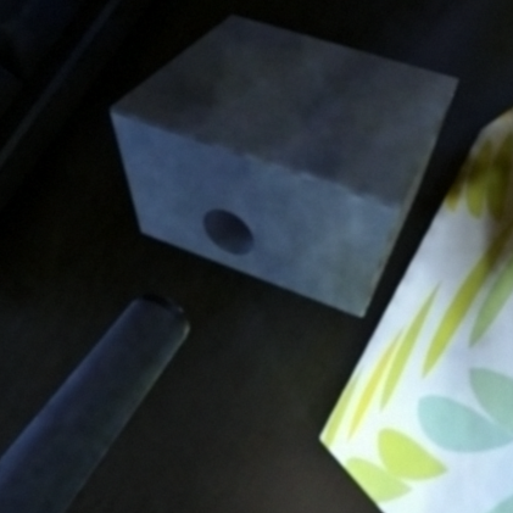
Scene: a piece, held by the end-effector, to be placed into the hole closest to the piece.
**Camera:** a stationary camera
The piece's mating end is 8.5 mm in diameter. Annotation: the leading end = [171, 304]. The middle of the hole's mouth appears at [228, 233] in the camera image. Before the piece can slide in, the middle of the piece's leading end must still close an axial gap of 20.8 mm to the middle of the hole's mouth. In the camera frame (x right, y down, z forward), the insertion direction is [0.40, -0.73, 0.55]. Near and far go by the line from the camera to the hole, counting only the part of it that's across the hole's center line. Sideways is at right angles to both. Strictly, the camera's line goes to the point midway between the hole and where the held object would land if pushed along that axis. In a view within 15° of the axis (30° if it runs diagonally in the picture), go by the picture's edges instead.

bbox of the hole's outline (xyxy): [203, 209, 254, 255]
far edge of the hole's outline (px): [218, 246]
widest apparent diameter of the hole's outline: 58 px
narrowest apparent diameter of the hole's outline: 35 px
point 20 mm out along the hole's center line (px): [166, 314]
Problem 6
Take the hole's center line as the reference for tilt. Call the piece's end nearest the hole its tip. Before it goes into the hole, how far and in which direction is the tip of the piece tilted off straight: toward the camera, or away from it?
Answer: 4° away from the camera
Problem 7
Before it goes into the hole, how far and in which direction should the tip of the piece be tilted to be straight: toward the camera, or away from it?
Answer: 4° toward the camera
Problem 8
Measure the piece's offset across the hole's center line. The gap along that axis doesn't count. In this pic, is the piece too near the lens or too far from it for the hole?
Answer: Too near
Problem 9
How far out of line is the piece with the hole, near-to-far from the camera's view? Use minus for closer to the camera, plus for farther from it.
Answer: -5.1 mm
